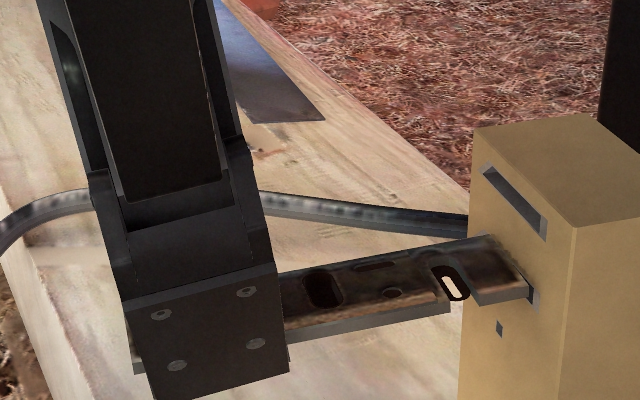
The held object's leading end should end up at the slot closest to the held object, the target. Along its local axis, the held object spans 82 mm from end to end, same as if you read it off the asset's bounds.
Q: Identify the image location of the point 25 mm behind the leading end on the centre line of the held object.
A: (393, 280)
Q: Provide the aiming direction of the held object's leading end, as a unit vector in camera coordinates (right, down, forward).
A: [0.97, -0.17, 0.18]
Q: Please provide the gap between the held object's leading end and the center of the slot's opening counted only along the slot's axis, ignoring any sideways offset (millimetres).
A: 1.3
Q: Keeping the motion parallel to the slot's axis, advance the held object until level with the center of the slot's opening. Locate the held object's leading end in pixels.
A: (510, 258)
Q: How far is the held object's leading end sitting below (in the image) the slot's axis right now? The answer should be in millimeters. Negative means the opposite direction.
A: -0.9
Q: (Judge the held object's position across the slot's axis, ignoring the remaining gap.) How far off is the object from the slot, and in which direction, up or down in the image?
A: 0.9 mm up
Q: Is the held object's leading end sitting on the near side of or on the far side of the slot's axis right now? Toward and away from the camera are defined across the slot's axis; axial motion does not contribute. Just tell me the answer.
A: near side
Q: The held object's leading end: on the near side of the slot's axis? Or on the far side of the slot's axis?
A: near side
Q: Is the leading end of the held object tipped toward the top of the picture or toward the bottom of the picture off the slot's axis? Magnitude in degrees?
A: 1° up
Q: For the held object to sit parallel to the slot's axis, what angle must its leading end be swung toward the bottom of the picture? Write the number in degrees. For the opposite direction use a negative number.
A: 1
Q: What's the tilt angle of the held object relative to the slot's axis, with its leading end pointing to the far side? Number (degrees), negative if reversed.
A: -5
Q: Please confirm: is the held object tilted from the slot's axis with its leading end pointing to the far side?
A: no
